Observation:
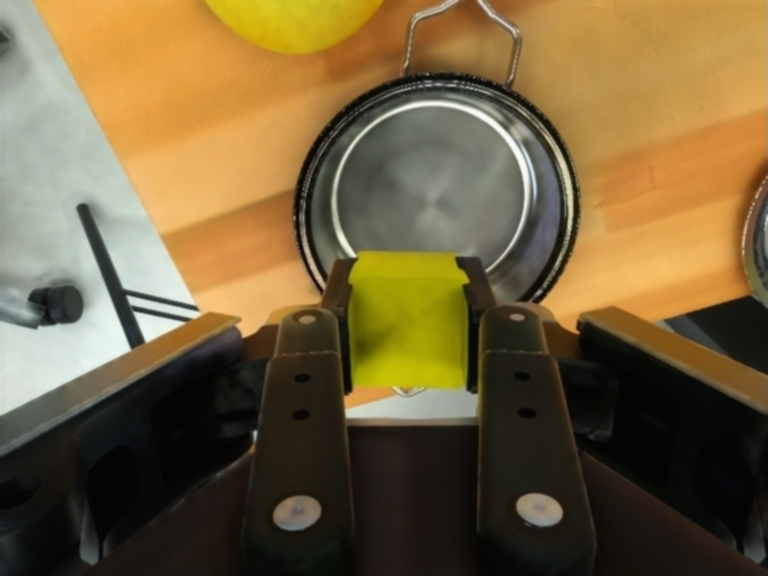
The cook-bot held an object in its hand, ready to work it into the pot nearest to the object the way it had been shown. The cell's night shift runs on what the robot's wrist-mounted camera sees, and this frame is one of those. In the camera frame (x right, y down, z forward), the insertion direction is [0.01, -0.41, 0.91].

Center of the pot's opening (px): (436, 225)
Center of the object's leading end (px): (406, 299)
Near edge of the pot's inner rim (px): (416, 80)
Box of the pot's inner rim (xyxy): [298, 78, 574, 345]
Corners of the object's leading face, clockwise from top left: (357, 250), (458, 252), (453, 346), (357, 344)
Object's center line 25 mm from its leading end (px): (407, 329)
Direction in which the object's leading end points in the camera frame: [0.03, -0.28, 0.96]
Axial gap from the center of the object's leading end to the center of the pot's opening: 39.0 mm
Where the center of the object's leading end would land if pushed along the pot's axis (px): (403, 253)
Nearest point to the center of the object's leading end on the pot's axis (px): (446, 266)

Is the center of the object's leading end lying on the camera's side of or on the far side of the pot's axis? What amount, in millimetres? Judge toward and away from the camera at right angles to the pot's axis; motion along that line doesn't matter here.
Far side, 8.6 mm

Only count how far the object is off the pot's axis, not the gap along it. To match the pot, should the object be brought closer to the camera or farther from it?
Closer

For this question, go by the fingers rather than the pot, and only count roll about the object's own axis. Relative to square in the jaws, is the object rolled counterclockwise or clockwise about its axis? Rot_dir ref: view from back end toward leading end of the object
Clockwise

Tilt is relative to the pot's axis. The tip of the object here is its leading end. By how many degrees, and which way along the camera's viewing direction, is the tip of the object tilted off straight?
7° away from the camera

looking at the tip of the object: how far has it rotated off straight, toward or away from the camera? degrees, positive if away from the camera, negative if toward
+7°
